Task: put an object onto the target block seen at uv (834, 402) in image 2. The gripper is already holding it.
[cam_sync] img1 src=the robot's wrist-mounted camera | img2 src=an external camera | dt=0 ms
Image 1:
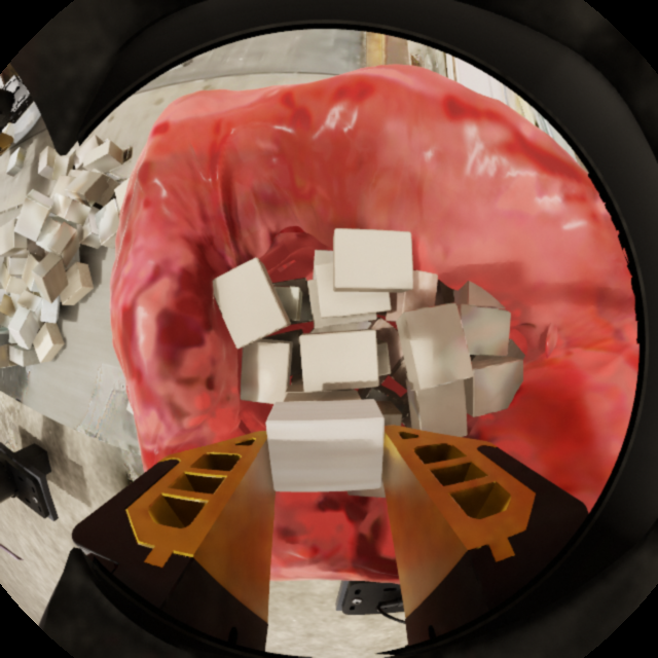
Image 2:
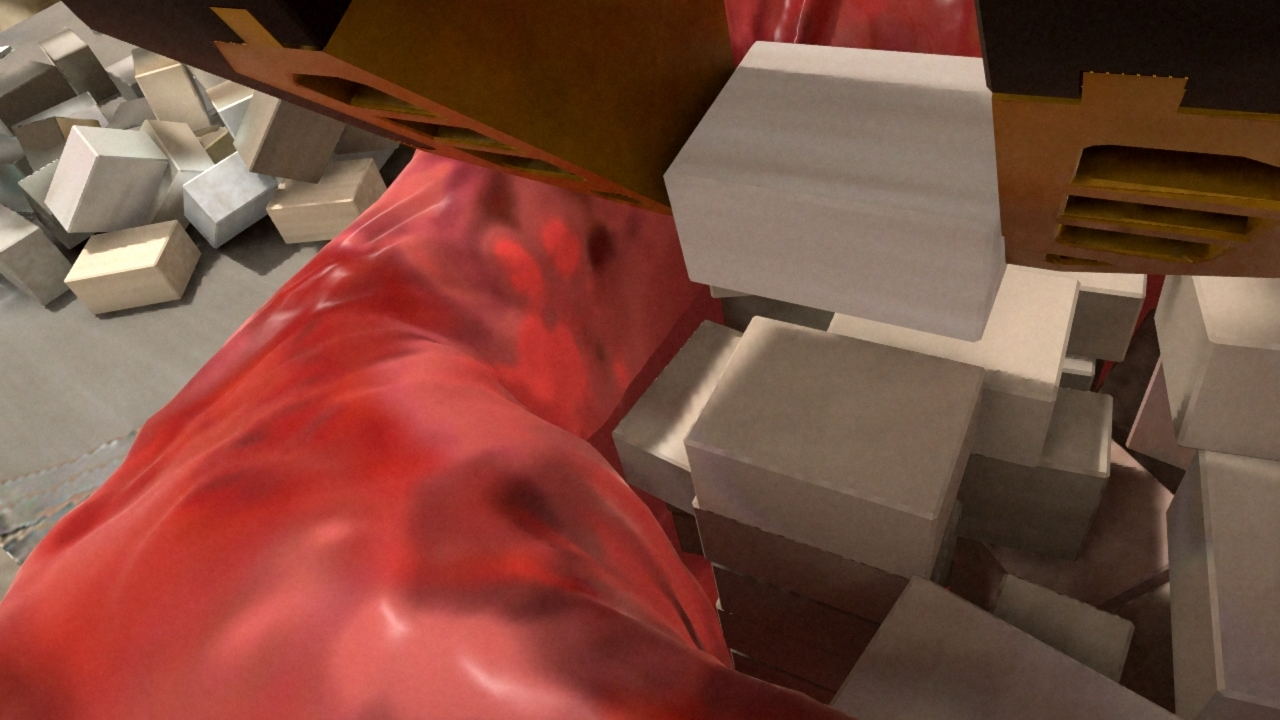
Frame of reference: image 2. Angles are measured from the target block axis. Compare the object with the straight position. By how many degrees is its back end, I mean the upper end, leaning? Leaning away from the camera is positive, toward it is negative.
-4°
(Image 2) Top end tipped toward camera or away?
toward
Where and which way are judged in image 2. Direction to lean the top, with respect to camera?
Away from the camera.
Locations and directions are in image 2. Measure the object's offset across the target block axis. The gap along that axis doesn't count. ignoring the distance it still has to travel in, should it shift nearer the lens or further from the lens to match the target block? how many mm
nearer the lens, 6.8 mm
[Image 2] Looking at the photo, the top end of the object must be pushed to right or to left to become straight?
right
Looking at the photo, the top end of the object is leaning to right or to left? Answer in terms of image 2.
left
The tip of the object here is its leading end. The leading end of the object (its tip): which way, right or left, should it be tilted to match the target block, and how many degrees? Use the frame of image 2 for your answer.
Left, 2°
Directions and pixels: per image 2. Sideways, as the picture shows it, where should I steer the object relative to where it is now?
Further left
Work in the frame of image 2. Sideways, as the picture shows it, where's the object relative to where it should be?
Too far right
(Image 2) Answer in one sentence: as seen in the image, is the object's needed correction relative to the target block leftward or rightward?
Its needed correction is leftward.
